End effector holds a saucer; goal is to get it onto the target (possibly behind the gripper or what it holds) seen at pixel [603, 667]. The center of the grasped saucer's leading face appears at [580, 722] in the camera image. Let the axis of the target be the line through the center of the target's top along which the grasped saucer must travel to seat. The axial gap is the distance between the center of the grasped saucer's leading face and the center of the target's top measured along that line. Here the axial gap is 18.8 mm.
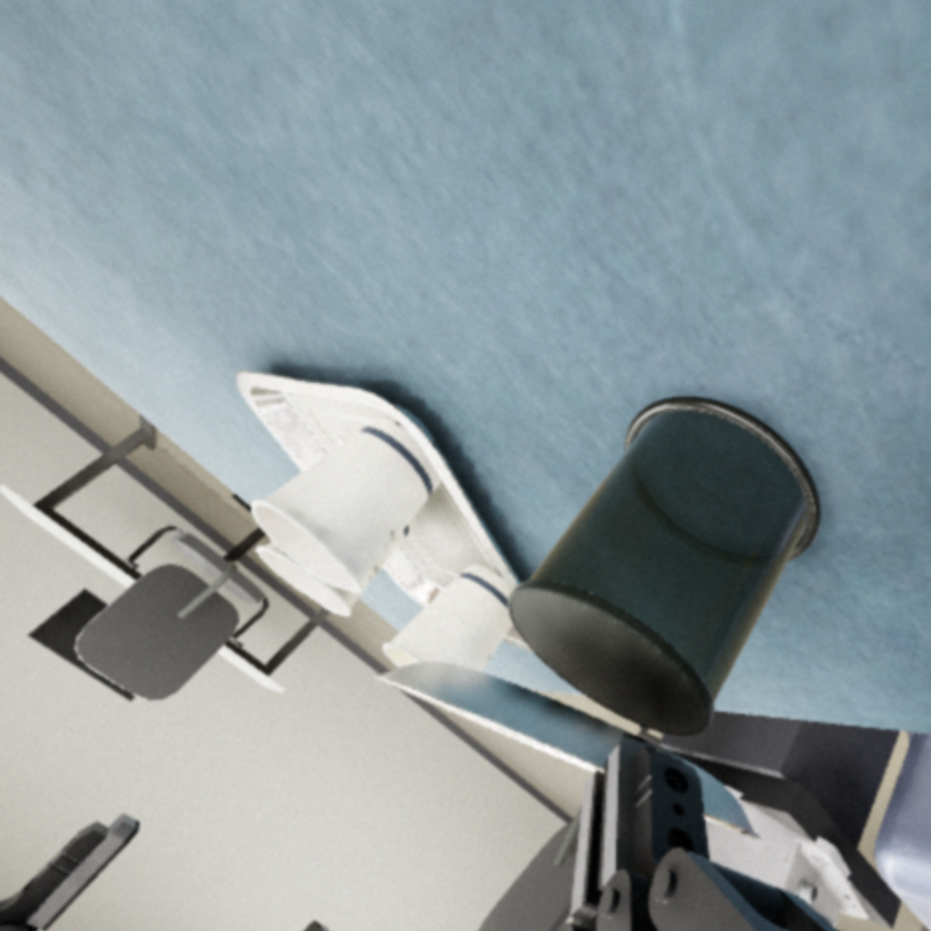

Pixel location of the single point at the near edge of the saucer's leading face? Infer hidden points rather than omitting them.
[595, 713]
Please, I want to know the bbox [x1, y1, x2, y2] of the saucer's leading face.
[439, 657, 723, 782]
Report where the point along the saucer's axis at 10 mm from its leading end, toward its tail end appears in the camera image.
[568, 748]
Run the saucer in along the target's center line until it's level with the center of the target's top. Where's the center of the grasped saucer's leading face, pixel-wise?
[607, 680]
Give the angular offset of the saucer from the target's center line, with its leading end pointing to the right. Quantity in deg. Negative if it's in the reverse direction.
-10
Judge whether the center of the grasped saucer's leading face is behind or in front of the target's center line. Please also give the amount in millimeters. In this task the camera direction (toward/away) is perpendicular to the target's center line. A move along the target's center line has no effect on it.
8.6 mm behind
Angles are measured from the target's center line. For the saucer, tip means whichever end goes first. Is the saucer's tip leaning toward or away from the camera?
It's leaning toward the camera.
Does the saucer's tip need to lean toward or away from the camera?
It needs to lean away from the camera.
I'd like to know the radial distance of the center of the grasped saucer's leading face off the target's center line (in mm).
9.4
